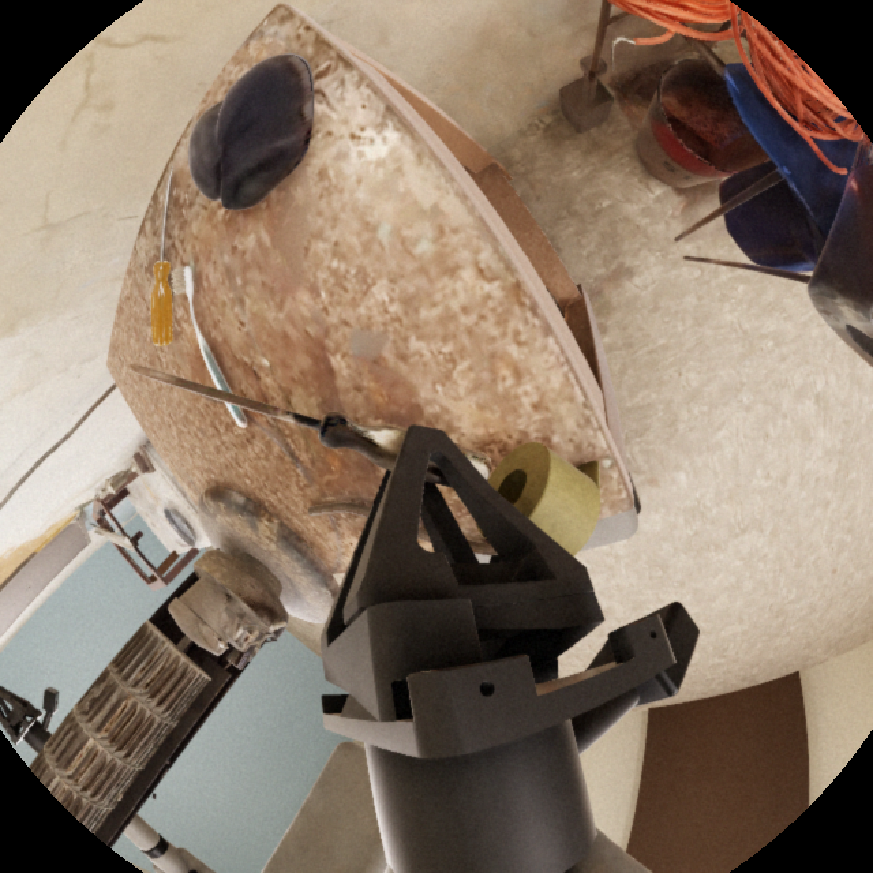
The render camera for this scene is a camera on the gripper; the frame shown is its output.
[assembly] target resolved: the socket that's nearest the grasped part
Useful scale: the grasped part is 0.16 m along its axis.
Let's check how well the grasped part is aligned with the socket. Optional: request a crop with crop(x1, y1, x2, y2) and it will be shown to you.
crop(310, 310, 550, 550)
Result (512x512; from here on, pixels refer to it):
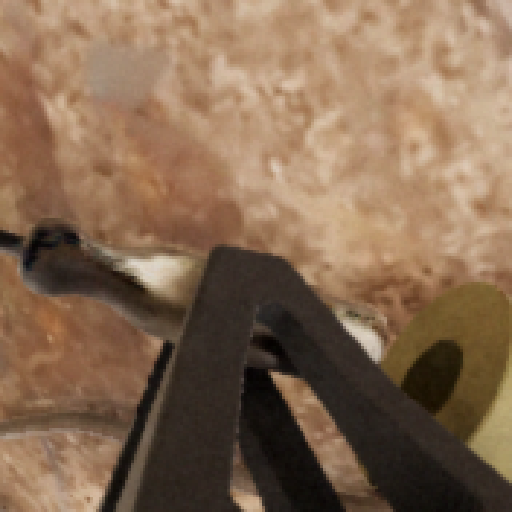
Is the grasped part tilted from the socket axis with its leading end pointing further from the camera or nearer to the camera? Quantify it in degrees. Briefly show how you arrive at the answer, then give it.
If it were straight, the grasped part would be seen about 65° from end-on
It's seen about 67° from end-on
Its back end leans 67 - 65 = 2° further from the camera, so its leading end points nearer to the camera
Final answer: 2° nearer
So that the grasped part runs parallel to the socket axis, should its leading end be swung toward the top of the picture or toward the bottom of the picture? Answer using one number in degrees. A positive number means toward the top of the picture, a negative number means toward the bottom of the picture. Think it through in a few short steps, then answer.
Leading end at [375, 351]
50 mm back along its center line: [127, 280]
If it were straight, that would be at [155, 218]
The difference has a component of 67.5 px toward the bottom of the picture
At about 5.58 px/mm, that's 67.5 / 5.58 = 12.1 mm
Its back end leans asin(12.1 / 50) = 14° that way, so its leading end points toward the top of the picture
Final answer: -14
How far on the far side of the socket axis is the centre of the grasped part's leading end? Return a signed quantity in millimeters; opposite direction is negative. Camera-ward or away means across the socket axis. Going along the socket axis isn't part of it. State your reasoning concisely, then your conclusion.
Leading end at [375, 351], socket at [427, 383]
Gap along the axis ≈ 11.4 mm
Pushed straight in, it lands at [418, 377]
Its miss has a component of 10.6 px further from the camera
Scale that way ≈ 2.46 px/mm
Offset = 10.6 / 2.46 = 4.3 mm
Final answer: +4.3
